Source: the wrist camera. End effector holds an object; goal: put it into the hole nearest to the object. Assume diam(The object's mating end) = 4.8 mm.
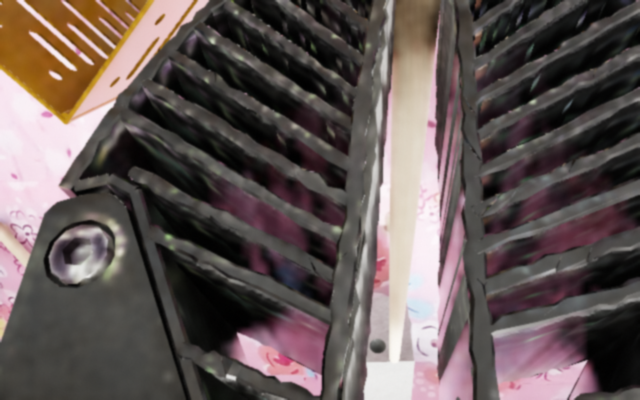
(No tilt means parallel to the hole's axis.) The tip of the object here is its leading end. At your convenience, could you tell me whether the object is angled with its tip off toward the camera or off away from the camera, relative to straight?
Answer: Away
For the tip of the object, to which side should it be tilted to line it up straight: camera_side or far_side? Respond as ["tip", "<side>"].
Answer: ["tip", "camera_side"]
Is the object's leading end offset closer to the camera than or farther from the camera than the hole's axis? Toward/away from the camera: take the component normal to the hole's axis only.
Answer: Closer
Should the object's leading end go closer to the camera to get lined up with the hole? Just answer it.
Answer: No
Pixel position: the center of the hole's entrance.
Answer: [377, 346]
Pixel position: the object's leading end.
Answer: [394, 358]
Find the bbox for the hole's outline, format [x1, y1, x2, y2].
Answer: [369, 338, 385, 353]
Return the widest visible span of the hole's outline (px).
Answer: 16
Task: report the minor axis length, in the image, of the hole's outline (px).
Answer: 15
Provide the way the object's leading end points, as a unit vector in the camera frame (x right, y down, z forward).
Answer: [0.10, 0.52, 0.85]
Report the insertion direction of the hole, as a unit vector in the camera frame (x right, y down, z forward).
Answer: [0.08, 0.70, 0.71]
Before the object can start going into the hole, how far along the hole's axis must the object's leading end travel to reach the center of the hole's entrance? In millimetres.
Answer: 3.2 mm
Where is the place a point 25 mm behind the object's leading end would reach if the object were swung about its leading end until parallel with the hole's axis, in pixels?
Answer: [395, 328]
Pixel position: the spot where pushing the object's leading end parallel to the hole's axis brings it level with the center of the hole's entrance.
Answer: [394, 362]
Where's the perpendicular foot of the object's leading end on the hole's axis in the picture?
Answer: [377, 342]
